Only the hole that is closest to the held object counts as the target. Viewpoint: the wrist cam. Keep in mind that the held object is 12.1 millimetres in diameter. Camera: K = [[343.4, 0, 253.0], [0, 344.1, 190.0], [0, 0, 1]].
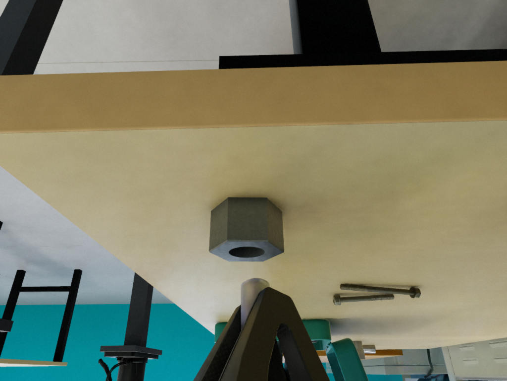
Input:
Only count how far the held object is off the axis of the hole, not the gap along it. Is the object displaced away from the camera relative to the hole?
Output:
Yes

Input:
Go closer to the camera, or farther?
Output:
Closer.

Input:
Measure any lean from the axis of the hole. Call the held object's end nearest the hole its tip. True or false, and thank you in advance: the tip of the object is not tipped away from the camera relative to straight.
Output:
False

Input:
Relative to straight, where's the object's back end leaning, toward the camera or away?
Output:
It's leaning toward the camera.

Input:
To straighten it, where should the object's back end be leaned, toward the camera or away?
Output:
It should be leaned away from the camera.

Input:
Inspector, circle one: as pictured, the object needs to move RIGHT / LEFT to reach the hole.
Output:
Left
